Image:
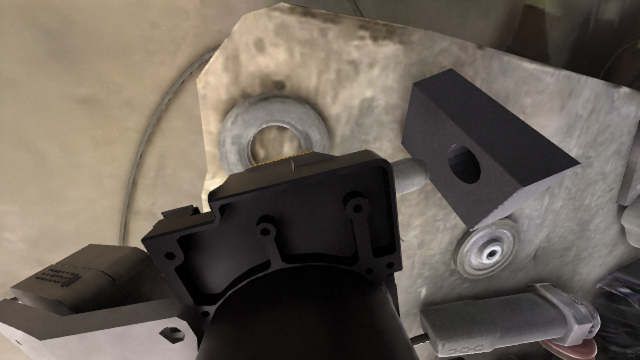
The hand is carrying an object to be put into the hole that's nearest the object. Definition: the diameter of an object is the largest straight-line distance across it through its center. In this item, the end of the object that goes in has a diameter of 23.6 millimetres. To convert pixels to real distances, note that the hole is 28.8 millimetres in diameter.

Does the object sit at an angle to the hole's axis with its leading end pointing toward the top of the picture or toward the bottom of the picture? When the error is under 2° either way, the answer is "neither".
down
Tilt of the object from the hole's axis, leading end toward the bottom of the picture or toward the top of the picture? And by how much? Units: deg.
down, 3.9°
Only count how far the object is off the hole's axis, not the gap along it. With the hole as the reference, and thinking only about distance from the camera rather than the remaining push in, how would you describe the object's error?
Further from the camera than the target
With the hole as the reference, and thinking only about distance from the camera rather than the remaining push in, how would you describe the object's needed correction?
Closer to the camera
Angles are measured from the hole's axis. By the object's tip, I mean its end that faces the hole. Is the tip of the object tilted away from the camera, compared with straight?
Yes
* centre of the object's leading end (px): [420, 170]
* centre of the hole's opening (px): [462, 164]
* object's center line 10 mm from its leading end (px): [408, 174]
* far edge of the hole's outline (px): [450, 168]
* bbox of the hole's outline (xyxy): [447, 144, 481, 183]
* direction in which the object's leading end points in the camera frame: [0.95, -0.29, 0.15]
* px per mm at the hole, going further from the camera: 1.0
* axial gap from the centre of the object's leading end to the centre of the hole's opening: 24.2 mm
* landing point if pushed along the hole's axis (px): [451, 157]
